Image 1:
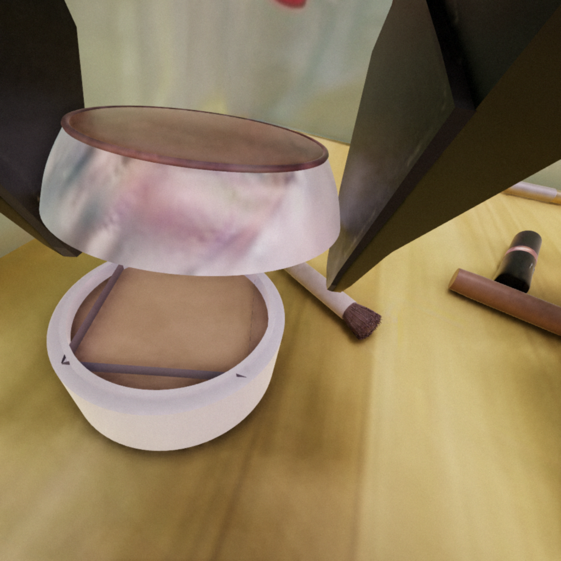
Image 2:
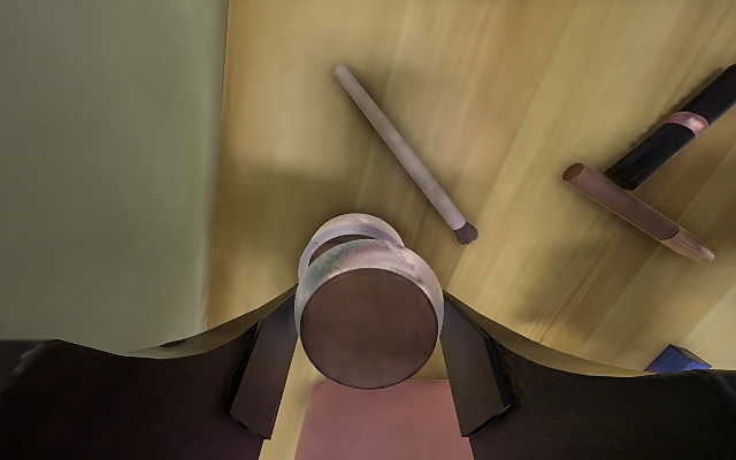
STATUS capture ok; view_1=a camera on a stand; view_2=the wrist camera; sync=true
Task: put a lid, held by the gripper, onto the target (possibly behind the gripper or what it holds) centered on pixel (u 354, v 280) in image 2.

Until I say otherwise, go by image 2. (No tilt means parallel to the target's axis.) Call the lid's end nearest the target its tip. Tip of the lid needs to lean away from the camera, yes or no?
No
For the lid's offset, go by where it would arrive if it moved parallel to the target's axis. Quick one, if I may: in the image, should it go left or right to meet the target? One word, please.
left
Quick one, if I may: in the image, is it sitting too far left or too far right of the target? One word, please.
right
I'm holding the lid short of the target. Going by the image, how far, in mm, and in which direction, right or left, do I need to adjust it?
9.2 mm, left
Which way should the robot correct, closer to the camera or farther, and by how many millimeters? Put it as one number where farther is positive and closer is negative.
+5.9 mm
